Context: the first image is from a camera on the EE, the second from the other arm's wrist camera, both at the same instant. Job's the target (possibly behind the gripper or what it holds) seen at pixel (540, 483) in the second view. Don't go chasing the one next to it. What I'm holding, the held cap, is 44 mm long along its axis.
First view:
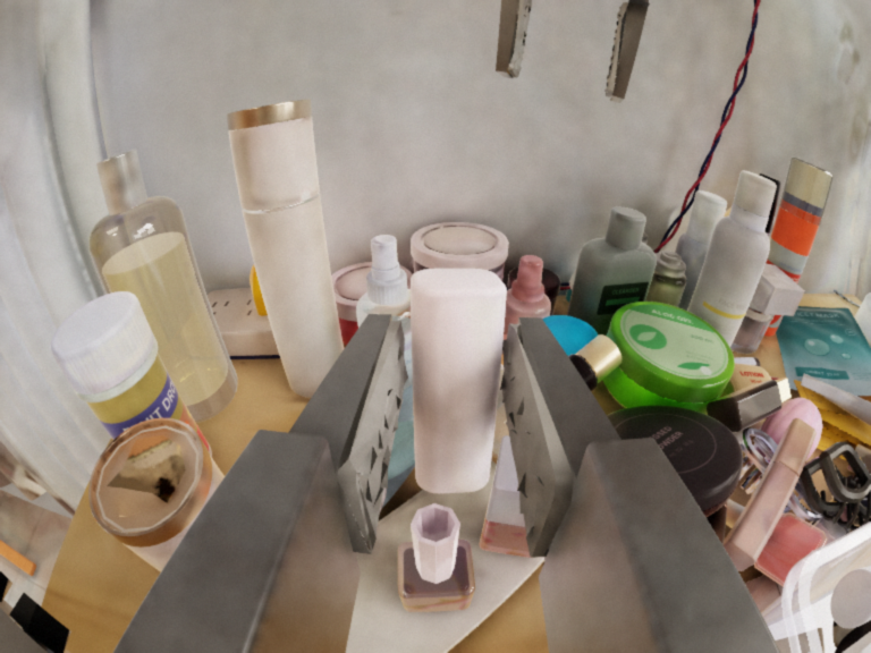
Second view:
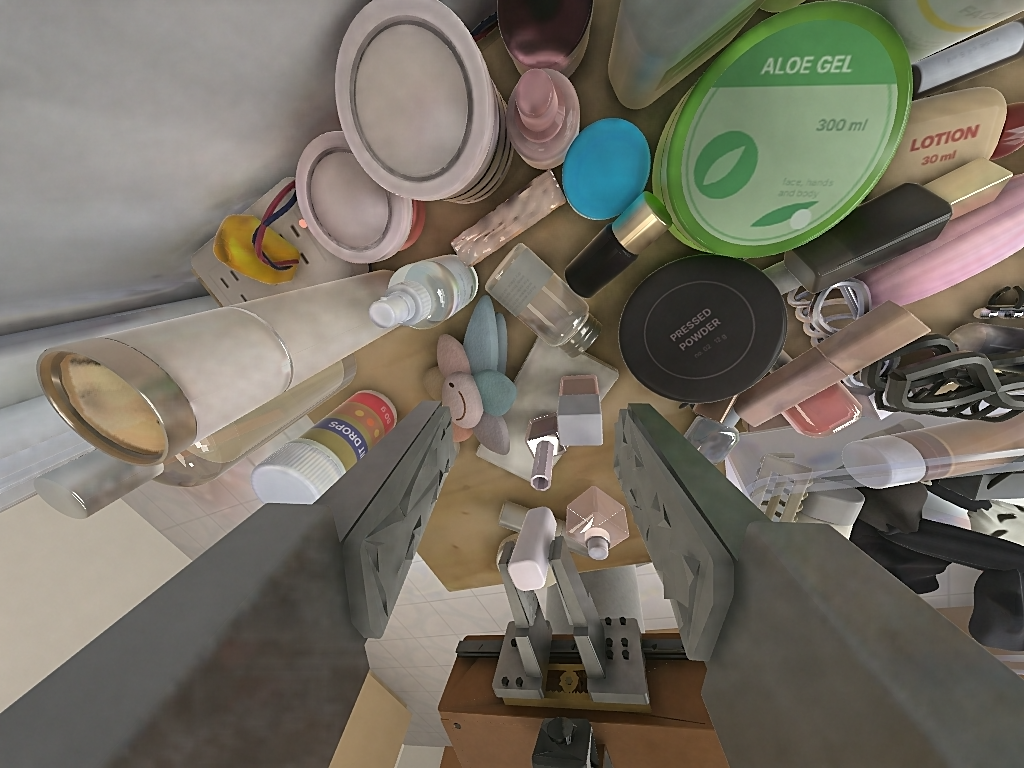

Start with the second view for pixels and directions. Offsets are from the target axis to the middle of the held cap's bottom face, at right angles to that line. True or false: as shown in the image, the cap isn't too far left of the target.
True
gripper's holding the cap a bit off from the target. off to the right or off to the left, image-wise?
to the right
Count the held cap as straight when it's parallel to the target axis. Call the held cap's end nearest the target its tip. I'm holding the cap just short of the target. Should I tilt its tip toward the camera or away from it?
Toward the camera.
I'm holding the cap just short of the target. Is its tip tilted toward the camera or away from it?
Away from the camera.
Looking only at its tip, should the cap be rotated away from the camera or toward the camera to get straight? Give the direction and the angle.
Toward the camera, 12.7°
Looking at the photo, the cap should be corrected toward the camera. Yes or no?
No
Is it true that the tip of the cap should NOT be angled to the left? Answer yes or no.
no
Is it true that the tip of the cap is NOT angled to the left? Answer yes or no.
yes
